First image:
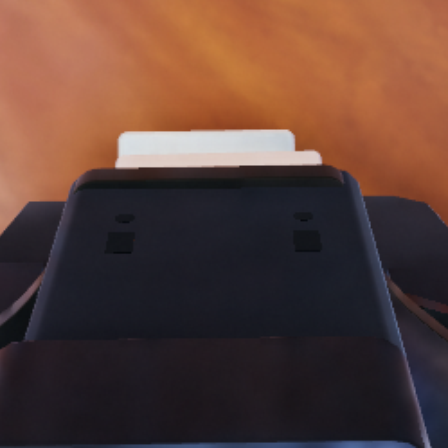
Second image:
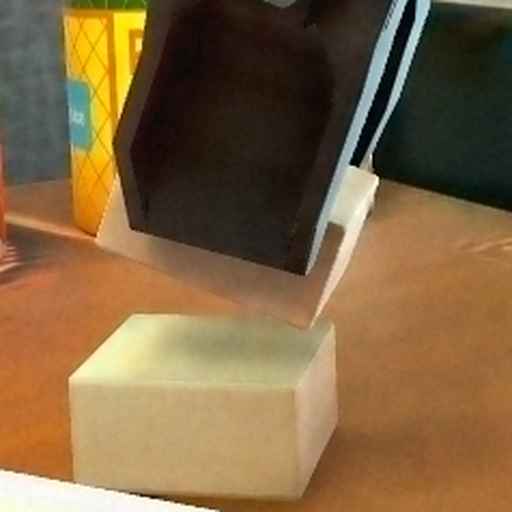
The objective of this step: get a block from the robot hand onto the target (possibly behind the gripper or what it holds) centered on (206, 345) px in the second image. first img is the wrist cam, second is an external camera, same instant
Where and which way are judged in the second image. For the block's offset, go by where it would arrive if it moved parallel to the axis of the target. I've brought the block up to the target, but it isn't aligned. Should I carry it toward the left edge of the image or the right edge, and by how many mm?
The left edge, 3.1 mm

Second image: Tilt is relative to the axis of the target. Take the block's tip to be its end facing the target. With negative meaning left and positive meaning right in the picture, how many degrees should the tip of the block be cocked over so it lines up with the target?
21°

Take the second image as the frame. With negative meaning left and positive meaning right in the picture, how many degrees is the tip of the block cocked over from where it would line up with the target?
-21°

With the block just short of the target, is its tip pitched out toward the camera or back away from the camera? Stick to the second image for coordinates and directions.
Back away from the camera

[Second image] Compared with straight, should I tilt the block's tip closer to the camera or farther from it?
Closer to the camera.

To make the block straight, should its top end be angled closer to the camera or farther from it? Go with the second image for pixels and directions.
It should be angled farther from the camera.

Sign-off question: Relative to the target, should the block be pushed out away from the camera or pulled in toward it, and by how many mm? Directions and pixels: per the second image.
In toward the camera, 1.6 mm
